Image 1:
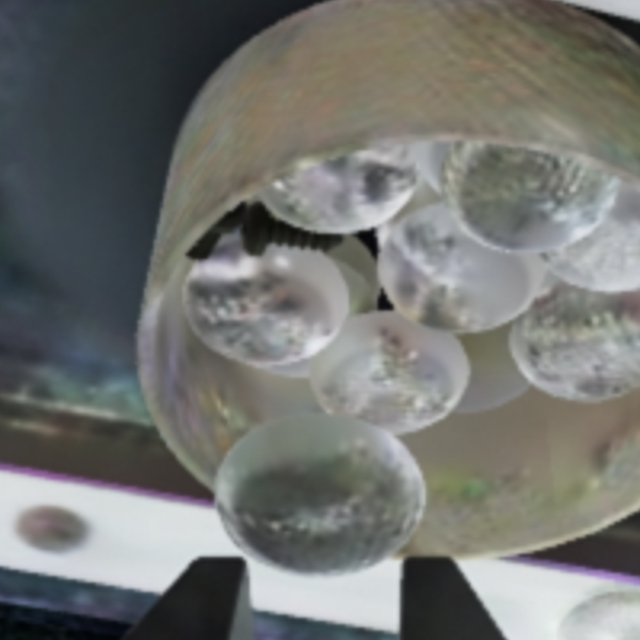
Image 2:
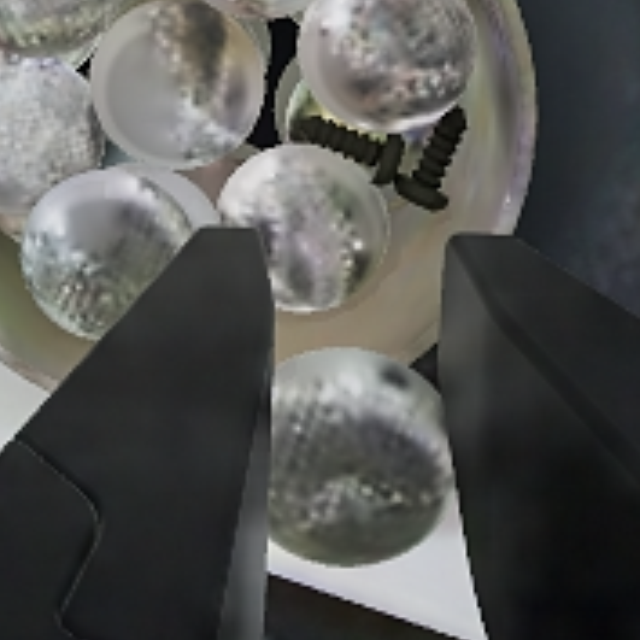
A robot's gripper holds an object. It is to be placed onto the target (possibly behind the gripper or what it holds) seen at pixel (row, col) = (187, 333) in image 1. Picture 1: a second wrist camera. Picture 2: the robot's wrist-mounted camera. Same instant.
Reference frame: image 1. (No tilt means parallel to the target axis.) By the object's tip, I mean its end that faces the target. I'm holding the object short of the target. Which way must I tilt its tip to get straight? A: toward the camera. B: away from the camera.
A

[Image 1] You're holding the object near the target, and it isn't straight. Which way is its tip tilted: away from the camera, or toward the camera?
away

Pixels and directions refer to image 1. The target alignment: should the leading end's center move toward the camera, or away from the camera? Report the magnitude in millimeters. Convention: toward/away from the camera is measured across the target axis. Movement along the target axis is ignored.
0.1 mm away
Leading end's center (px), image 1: (320, 487)
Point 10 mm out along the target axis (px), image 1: (331, 265)
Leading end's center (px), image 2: (342, 449)
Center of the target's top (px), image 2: (303, 243)
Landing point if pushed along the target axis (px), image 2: (309, 244)
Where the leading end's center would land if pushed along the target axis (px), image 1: (327, 186)
